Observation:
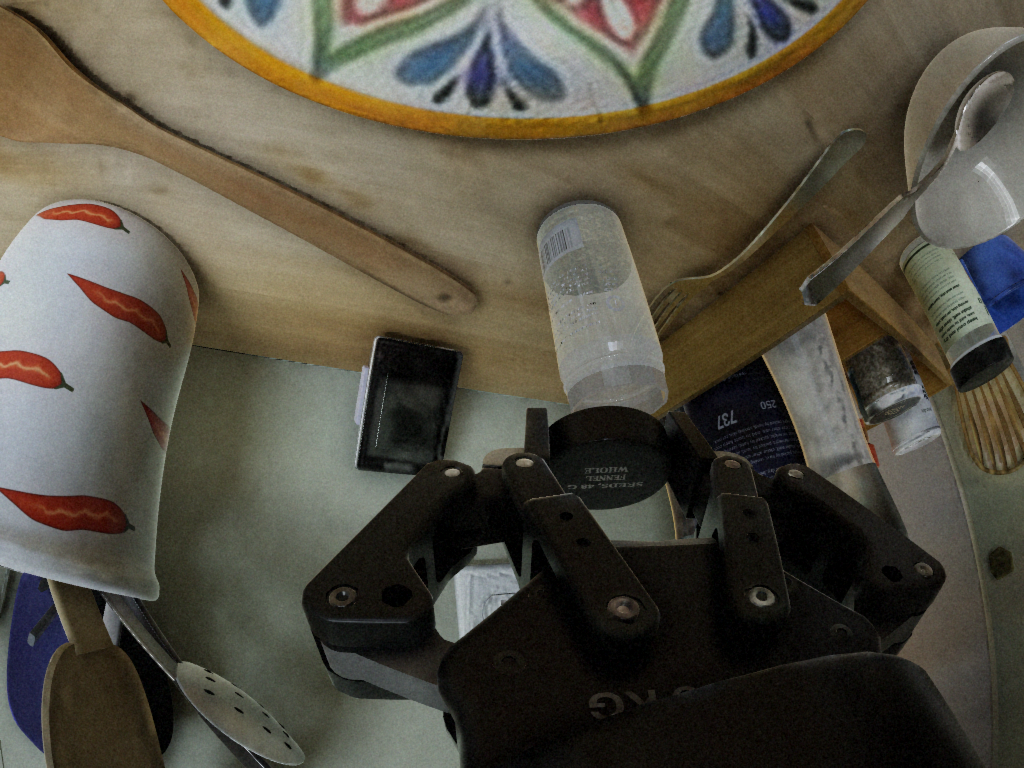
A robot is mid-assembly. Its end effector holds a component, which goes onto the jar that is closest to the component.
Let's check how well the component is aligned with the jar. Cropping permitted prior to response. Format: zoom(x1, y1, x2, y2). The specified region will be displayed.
zoom(480, 320, 730, 570)
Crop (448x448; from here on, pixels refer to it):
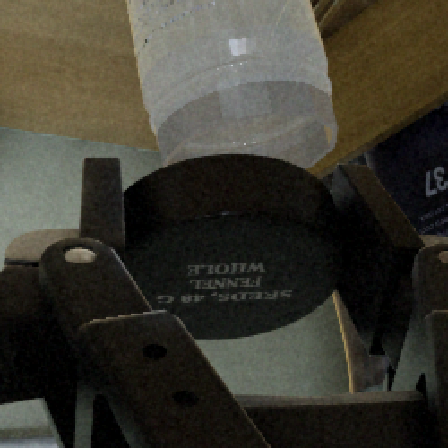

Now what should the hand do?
Tilt the component's back end 4 deg right and 17 deg to the far side, pivoting on its leading end. Shift the component 9.5 mm right and 15.2 mm to the far side. Then slide it straight on.
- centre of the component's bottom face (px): (220, 229)
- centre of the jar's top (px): (251, 154)
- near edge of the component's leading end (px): (206, 154)
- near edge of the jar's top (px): (245, 116)
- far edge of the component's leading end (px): (232, 288)
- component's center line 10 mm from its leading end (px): (224, 270)
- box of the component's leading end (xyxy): [104, 153, 335, 289]
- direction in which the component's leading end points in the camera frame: [0.05, -0.73, 0.68]

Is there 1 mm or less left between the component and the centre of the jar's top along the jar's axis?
no
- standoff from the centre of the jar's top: 21.0 mm
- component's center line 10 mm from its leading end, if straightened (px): (229, 275)
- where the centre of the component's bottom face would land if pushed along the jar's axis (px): (203, 136)
